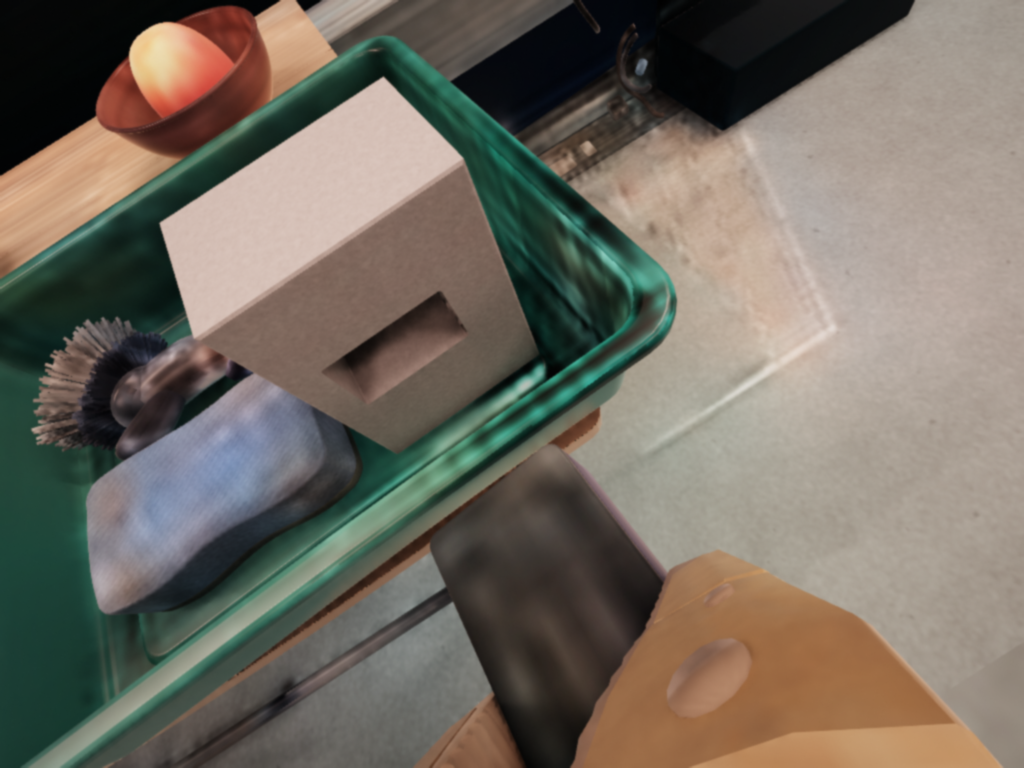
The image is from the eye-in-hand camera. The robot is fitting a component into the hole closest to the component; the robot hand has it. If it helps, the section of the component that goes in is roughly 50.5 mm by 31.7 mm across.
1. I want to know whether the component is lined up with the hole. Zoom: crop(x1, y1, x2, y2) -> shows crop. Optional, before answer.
crop(180, 208, 740, 768)
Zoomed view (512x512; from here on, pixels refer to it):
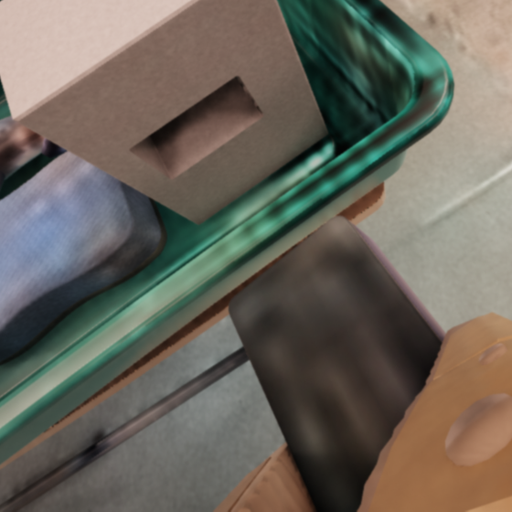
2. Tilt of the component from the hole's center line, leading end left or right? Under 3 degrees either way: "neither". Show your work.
Leading end at [300, 265]
50 mm back along its center line: [384, 406]
If it were straight, that would be at [387, 403]
The difference has a component of 4.6 px left
At about 3.44 px/mm, that's 4.6 / 3.44 = 1.3 mm
Its rear end leans asin(1.3 / 50) = 1° that way, so its leading end points right
Final answer: neither
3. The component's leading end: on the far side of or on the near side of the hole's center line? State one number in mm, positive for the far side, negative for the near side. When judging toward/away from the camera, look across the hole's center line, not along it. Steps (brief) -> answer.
Leading end at [300, 265], hole at [202, 131]
Gap along the axis ≈ 69.3 mm
Pushed straight in, it lands at [217, 133]
Its miss has a component of 9.1 px to the far side
Scale that way ≈ 1.45 px/mm
Offset = 9.1 / 1.45 = 6.3 mm
Final answer: 6.3
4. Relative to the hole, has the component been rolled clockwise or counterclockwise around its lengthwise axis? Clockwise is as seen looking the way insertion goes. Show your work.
Across its leading end, its midline runs from [250, 306] to [352, 224]
Matched to the hole, that would run from [245, 304] to [355, 227]
So it's rolled about 9° counterclockwise
Final answer: Counterclockwise
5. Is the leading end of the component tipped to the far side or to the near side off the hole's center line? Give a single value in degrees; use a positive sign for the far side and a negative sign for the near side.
7
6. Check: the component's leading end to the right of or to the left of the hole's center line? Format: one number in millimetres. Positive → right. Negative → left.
5.1
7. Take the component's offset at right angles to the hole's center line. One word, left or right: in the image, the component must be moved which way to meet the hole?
left
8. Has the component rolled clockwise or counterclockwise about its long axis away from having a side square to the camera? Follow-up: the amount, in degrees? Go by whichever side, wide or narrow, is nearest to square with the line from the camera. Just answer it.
Counterclockwise, 16 degrees
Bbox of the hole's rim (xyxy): [128, 74, 264, 180]
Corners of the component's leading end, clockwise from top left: [225, 301], [336, 210], [366, 234], [271, 310]
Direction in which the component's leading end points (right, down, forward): [-0.48, -0.67, 0.57]
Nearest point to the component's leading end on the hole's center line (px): [285, 269]
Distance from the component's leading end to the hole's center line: 8.1 mm
